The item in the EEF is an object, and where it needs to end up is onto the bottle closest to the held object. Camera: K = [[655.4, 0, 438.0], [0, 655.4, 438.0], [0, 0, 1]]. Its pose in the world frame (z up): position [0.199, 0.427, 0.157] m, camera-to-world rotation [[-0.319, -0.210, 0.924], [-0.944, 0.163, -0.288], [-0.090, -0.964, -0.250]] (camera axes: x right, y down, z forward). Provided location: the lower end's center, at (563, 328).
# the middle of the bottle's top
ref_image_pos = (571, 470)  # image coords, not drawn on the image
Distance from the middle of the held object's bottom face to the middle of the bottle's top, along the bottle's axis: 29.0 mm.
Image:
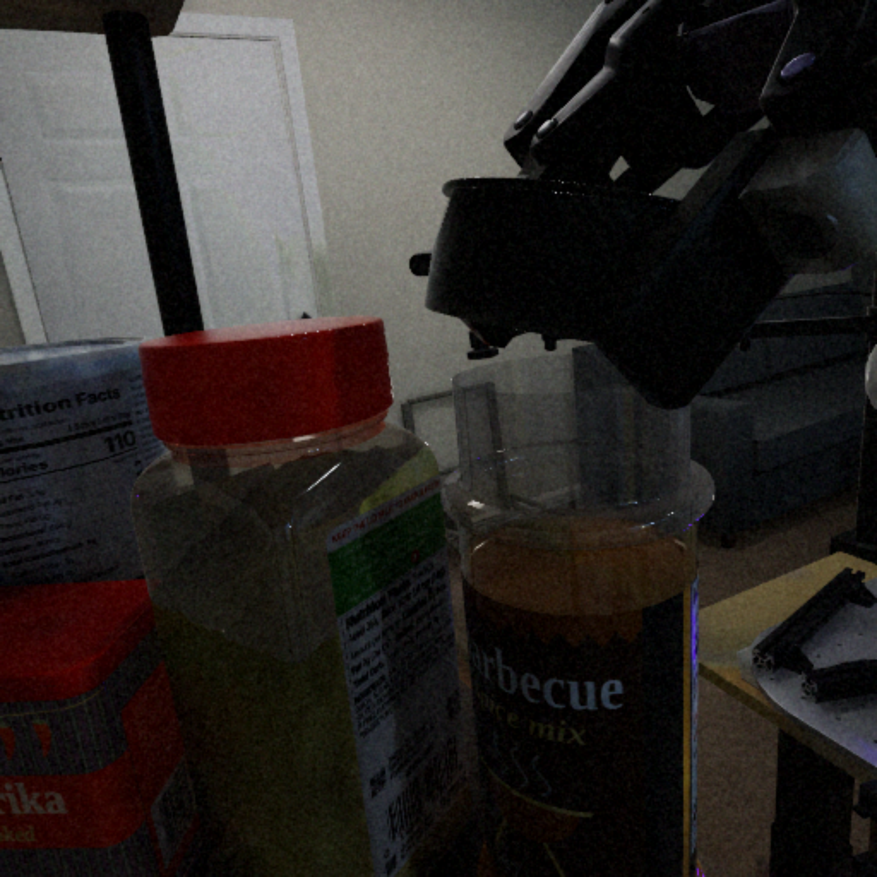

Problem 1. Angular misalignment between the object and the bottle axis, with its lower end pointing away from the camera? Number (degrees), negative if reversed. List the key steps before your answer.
If it were straight, the object would be seen about 84° from end-on
It's seen about 87° from end-on
Its back end leans 87 - 84 = 3° away from the camera, so its lower end points towards the camera
=> -3
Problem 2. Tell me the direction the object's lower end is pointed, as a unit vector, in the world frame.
[0.07, 0.22, -0.97]
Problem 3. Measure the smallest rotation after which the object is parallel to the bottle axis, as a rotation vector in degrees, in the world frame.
[-13, 4, 0]
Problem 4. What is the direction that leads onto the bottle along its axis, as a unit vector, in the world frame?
[0.00, 0.00, -1.00]
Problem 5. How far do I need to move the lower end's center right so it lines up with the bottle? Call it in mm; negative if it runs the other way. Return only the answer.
0.5
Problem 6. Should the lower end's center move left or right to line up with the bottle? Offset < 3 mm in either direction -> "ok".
ok
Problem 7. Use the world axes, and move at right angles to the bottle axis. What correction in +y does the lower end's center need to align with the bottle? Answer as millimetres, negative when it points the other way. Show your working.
Move right ≈ 0.5 mm, along [-0.48, -0.87, 0.00]
Move away from the camera ≈ -0.1 mm, along [0.87, -0.48, 0.00]
y: 0.5 × -0.87 + -0.1 × -0.48 = -0.4 mm
=> -0.4
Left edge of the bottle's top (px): (447, 474)
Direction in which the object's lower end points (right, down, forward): [-0.15, 0.96, 0.25]
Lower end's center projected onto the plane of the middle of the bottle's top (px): (569, 470)
